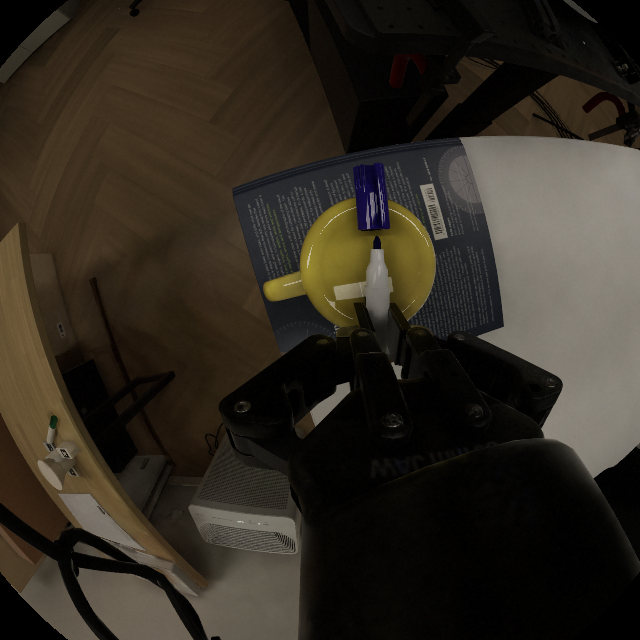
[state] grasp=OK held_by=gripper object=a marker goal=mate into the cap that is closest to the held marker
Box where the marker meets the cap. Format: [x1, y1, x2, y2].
[330, 190, 430, 290]
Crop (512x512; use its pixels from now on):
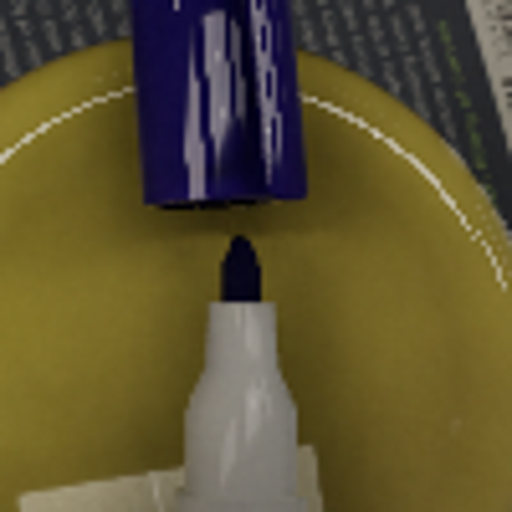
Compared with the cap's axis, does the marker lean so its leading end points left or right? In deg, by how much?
3.2 degrees right
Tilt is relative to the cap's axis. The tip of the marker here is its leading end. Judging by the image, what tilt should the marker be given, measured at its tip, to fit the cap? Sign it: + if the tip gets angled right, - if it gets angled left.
-3.2°
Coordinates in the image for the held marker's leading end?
[240, 235]
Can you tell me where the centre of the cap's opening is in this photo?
[212, 204]
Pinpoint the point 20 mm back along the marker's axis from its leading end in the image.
[241, 415]
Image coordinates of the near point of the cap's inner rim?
[212, 200]
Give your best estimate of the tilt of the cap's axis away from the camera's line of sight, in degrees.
86.3
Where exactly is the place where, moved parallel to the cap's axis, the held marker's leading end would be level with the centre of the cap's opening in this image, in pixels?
[238, 201]
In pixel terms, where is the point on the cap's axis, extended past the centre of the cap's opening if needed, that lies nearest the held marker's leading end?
[215, 237]
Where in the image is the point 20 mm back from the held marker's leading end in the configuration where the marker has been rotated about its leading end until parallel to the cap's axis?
[251, 415]
